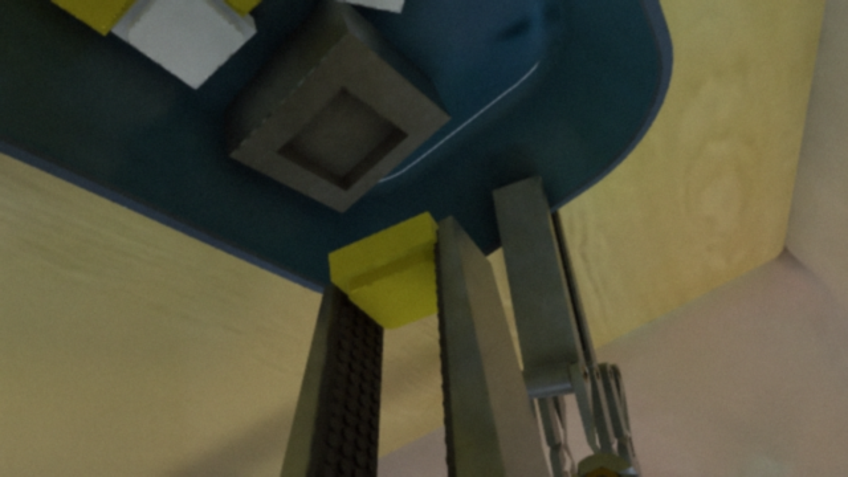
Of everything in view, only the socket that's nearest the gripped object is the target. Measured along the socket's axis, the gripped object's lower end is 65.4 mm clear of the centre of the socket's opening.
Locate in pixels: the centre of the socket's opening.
x=344, y=143

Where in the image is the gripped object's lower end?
x=400, y=259

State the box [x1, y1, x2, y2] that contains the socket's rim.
[275, 85, 409, 191]

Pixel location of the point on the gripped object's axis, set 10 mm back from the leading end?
x=406, y=287

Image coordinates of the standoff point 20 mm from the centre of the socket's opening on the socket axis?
x=355, y=179

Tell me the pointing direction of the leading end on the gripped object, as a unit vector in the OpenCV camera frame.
[-0.18, -0.78, 0.60]

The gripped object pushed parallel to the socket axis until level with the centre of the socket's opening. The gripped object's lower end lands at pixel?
x=353, y=123

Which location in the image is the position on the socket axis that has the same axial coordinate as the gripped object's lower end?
x=387, y=279

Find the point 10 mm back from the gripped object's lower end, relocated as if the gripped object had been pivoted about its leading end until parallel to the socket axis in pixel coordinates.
x=409, y=286

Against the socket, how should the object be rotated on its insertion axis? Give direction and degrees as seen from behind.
Anticlockwise 16°

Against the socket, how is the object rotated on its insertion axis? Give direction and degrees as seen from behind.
Clockwise 16°

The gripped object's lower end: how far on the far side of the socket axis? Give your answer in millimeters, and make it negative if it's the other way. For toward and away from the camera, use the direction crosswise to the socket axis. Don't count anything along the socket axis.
-8.1

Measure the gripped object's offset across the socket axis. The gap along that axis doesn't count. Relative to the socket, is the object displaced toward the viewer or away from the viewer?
Toward the viewer
